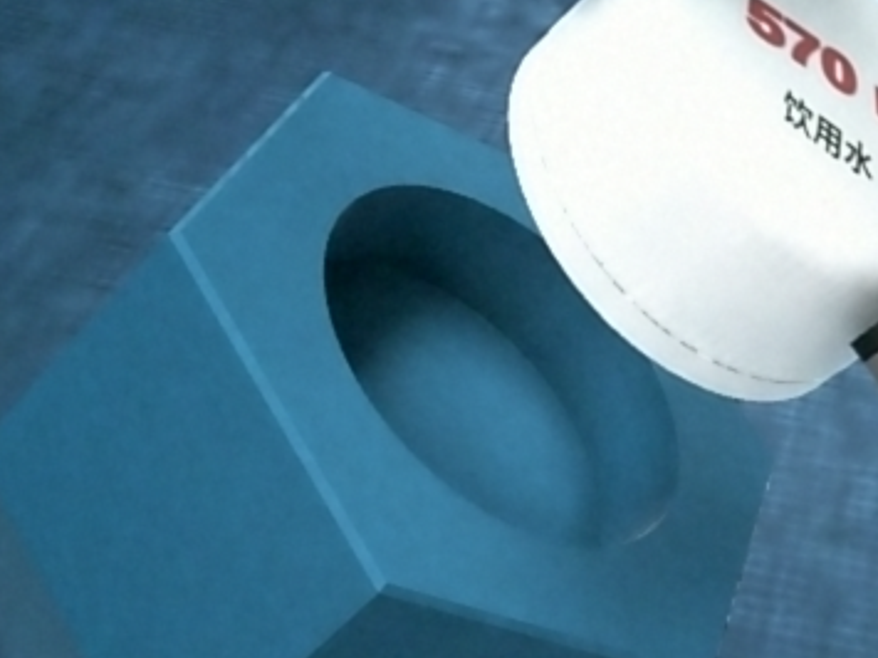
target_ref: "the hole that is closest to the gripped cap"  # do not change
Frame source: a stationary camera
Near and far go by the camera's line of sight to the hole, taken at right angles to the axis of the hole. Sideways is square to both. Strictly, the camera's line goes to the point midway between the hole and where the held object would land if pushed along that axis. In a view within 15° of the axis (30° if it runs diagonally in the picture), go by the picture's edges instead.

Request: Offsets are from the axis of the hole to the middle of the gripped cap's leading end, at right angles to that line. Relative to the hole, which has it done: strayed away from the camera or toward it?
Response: toward
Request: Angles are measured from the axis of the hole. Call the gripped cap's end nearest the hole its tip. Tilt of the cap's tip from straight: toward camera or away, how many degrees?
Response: Away, 7°
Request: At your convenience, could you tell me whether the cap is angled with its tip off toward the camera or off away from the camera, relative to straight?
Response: Away
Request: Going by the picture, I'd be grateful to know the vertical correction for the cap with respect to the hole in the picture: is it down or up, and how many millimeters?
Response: Up, 1 mm
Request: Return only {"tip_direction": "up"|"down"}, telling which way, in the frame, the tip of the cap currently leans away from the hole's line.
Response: {"tip_direction": "up"}
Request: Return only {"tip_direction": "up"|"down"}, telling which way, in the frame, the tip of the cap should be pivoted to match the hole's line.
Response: {"tip_direction": "down"}
